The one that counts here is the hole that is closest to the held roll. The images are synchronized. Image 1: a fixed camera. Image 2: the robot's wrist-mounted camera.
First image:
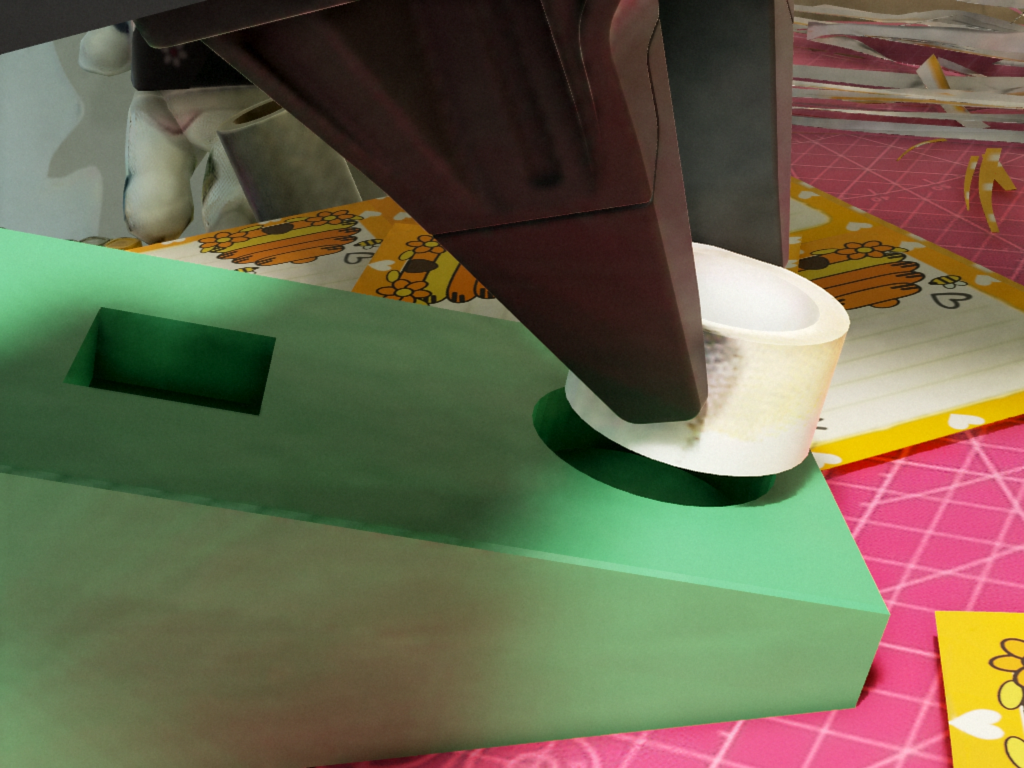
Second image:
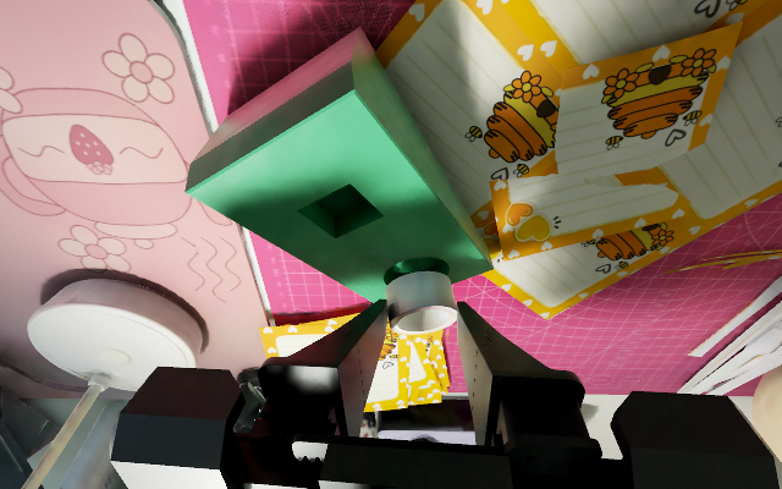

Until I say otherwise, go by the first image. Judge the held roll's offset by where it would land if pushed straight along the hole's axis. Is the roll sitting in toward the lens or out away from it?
in
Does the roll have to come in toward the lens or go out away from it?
out
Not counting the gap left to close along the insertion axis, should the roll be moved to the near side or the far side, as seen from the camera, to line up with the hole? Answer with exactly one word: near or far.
far
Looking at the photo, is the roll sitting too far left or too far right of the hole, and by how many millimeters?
Too far right, 3.3 mm
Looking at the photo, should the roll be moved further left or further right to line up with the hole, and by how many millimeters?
Further left, 3.3 mm
